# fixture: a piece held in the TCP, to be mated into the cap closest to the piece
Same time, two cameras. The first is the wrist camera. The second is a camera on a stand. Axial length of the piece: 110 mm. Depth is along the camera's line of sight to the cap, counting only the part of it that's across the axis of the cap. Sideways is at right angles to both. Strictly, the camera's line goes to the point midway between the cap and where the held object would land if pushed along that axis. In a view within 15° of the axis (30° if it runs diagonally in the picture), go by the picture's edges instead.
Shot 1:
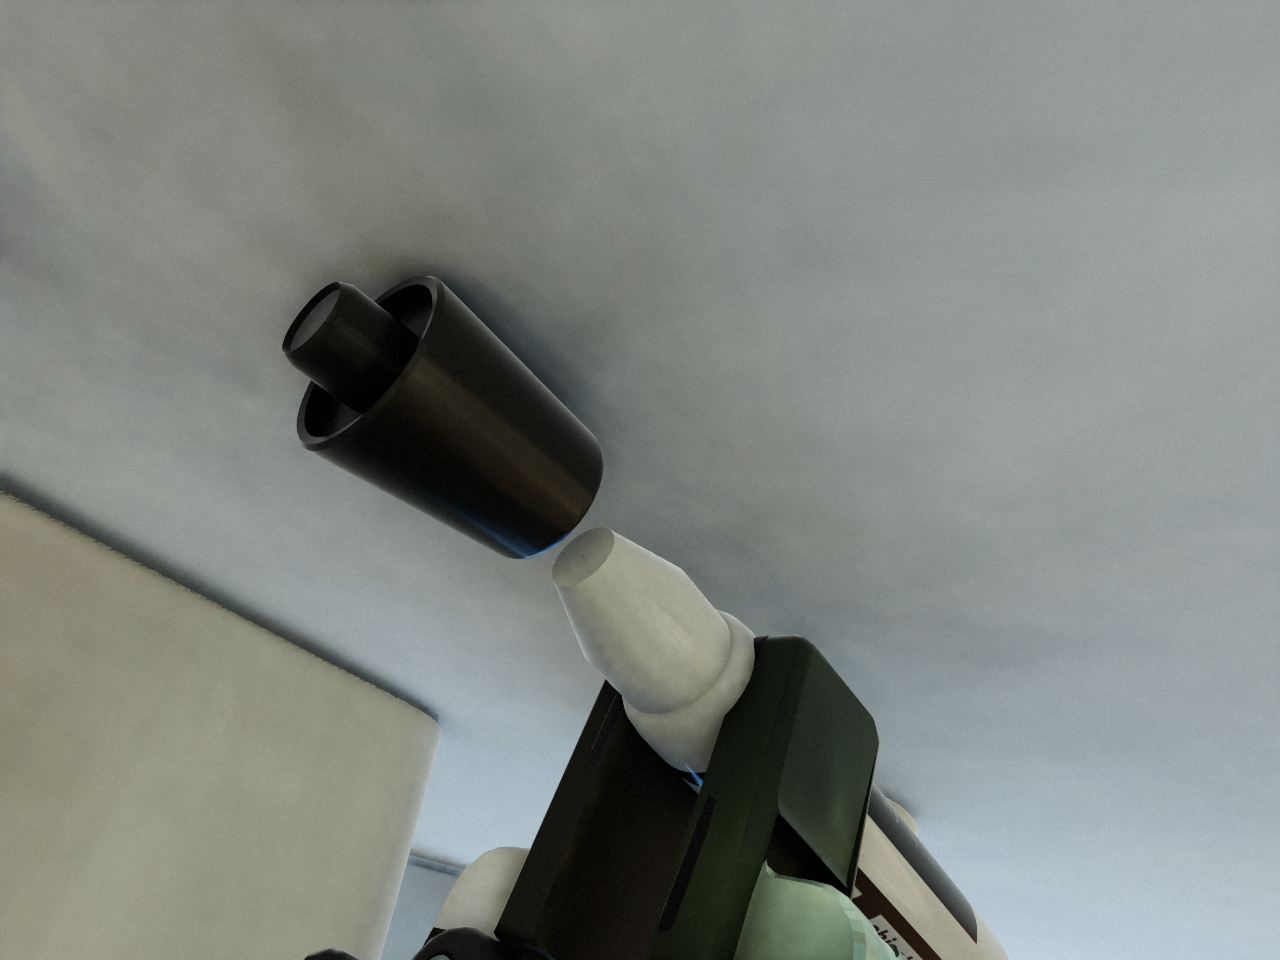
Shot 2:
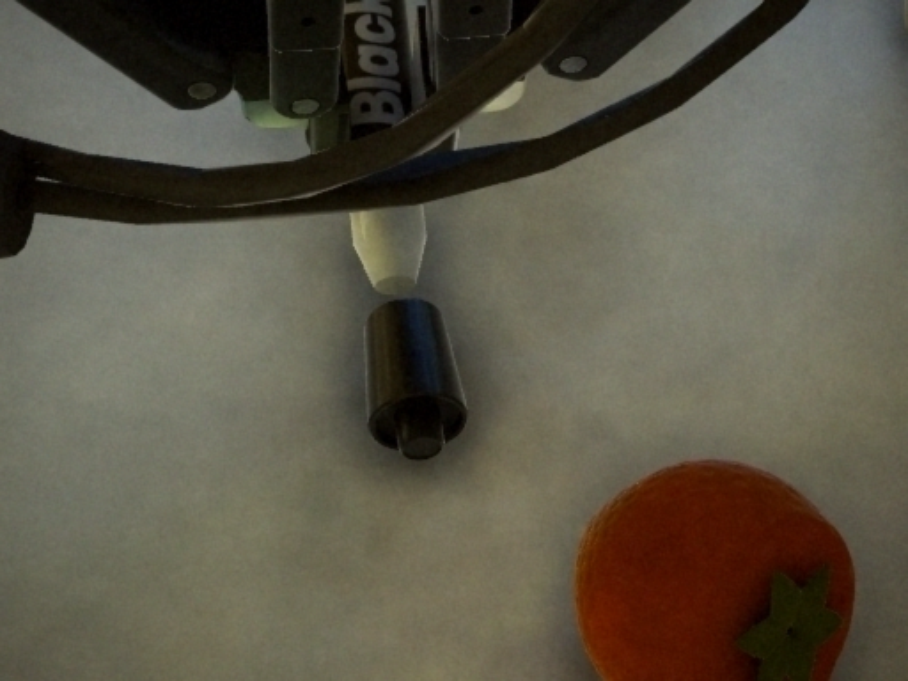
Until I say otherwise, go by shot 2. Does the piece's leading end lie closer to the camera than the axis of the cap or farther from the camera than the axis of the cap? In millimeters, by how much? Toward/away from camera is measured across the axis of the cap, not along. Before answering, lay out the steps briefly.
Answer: Shot 2: leading end at (395,285), cap at (403,323)
Shot 1: leading end at (582,556), cap at (547,494)
Let g be the gap along the axis, d the offset away from shot 2's camera, and s the offset to the right in shot 2
s ≈ -0.6 mm
In shot 2 it looks 7.4 mm out along the axis: 0.79 g - 0.61 d = 7.4
In shot 1 it looks 2.9 mm across the axis (down is positive): -0.79 d + 0.61 s = 2.9
Solving: g = 6.2 mm, d = -4.1 mm
So: 4.1 mm closer
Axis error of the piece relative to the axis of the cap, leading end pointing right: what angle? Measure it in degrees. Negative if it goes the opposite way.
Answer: -1
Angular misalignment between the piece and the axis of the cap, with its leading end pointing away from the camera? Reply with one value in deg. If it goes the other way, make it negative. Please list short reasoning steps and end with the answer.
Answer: Leading end at (395,285)
50 mm back along its center line: (370,69)
If it were straight, that would be at (368,102)
The difference has a component of 36.3 px closer to the camera
At about 3.46 px/mm, that's 36.3 / 3.46 = 10.5 mm
Its rear end leans asin(10.5 / 50) = 12° that way, so its leading end points farther from the camera
So: 12
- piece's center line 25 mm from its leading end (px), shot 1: (703,690)
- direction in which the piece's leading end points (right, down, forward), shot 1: [-0.54, -0.68, -0.49]
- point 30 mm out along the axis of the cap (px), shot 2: (386,207)
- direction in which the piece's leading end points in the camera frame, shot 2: [0.12, 0.90, -0.42]
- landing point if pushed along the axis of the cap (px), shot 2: (398,310)
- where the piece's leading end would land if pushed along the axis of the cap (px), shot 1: (543,527)
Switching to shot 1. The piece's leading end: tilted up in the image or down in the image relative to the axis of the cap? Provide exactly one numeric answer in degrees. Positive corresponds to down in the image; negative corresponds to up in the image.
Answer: -11
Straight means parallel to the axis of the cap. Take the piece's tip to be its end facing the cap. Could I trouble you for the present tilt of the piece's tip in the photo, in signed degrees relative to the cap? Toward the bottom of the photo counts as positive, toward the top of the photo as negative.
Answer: -11°
